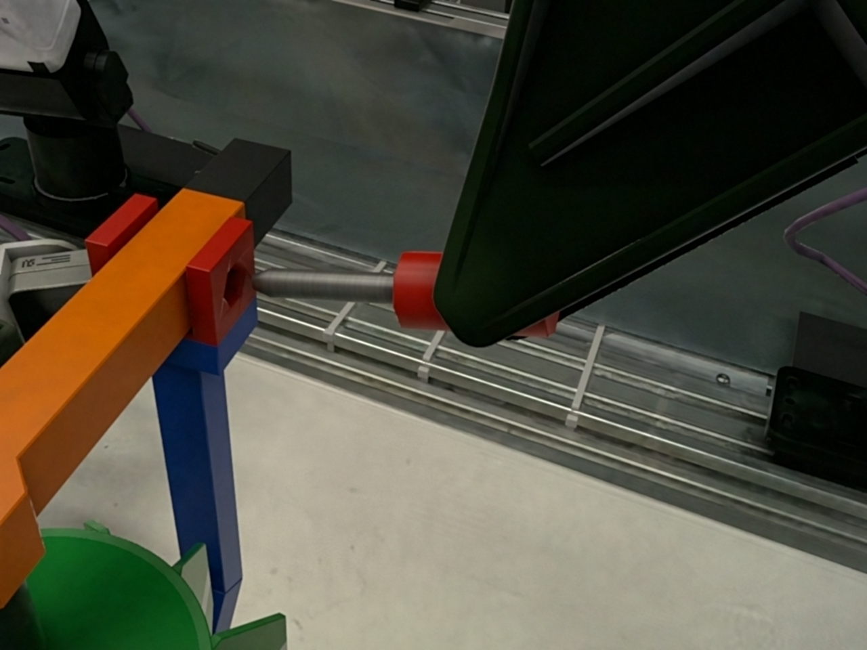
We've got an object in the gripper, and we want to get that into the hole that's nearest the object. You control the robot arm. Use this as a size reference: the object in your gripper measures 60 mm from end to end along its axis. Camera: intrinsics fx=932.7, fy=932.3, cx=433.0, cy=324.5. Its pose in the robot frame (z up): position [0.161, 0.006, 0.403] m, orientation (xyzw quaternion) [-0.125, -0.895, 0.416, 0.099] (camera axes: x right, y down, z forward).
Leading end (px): [254, 281]
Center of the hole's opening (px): [234, 283]
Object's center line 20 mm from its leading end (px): [347, 286]
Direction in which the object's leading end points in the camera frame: [-0.95, -0.06, 0.32]
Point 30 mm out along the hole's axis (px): [381, 321]
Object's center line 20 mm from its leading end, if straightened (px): [349, 305]
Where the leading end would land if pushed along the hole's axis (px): [245, 279]

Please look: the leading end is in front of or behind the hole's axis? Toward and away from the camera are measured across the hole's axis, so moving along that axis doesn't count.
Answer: Behind

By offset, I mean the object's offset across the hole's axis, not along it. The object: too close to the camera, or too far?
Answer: Too far

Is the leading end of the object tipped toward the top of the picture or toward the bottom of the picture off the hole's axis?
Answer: Down

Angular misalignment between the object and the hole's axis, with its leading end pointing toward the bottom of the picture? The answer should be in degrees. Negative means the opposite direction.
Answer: 10

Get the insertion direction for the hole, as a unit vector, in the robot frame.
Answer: [0.82, -0.57, 0.01]

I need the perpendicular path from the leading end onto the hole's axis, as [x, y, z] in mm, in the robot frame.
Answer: [2.5, 3.7, 2.1]

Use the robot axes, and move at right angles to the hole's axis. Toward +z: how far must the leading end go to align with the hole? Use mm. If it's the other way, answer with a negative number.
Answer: 2

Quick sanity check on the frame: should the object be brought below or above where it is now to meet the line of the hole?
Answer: Below

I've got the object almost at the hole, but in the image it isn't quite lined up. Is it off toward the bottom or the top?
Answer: top

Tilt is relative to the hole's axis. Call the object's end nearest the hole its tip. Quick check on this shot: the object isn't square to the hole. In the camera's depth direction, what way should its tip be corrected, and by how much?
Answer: Toward the camera, 9°

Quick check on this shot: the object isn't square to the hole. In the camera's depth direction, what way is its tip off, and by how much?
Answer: Away from the camera, 9°

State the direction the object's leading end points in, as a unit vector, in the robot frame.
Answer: [0.80, -0.55, -0.22]
